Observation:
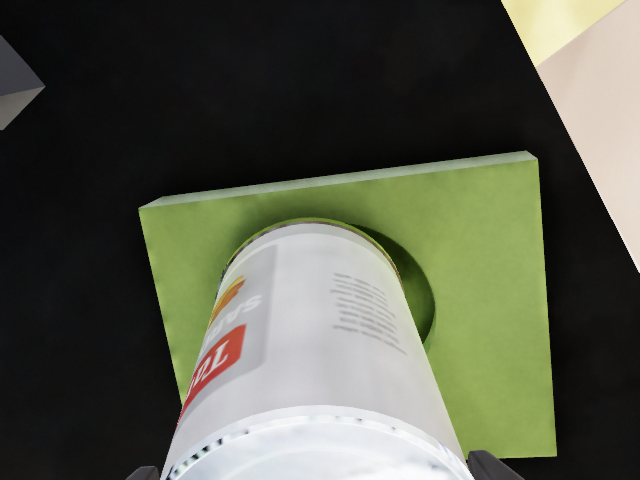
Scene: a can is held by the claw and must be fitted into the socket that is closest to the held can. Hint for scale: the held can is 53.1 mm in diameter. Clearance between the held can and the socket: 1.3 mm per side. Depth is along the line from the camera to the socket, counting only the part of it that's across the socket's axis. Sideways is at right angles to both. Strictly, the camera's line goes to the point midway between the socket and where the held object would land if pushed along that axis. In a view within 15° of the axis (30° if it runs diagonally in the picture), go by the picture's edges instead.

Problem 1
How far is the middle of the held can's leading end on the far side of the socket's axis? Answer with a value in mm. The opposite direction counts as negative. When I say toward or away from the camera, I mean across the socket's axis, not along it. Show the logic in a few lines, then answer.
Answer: Leading end at (310, 307), socket at (339, 315)
Gap along the axis ≈ 5.4 mm
Pushed straight in, it lands at (313, 300)
Its miss has a component of 4.7 px closer to the camera
Scale that way ≈ 3.17 px/mm
Offset = 4.7 / 3.17 = 1.5 mm
So: -1.5

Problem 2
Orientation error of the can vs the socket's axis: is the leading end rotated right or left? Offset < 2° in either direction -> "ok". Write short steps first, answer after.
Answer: Leading end at (310, 307)
50 mm back along its center line: (313, 413)
If it were straight, that would be at (269, 395)
The difference has a component of 47.9 px right
At about 4.88 px/mm, that's 47.9 / 4.88 = 9.8 mm
Its rear end leans asin(9.8 / 50) = 11° that way, so its leading end points left
So: Left

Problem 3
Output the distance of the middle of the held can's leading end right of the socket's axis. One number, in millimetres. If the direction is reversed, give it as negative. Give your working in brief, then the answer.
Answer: Leading end at (310, 307), socket at (339, 315)
Gap along the axis ≈ 5.4 mm
Pushed straight in, it lands at (313, 300)
Its miss has a component of 29.3 px left
Scale that way ≈ 3.44 px/mm
Offset = 29.3 / 3.44 = 8.5 mm
So: -8.5

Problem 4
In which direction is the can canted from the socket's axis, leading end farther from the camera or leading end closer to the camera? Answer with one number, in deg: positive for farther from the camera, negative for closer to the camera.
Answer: -1

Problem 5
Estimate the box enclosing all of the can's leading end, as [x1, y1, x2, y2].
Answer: [216, 217, 404, 387]

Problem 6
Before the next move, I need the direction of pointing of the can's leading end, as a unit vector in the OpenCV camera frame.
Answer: [-0.03, -0.34, 0.94]

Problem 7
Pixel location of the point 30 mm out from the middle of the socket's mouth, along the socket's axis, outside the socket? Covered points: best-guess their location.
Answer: (323, 362)
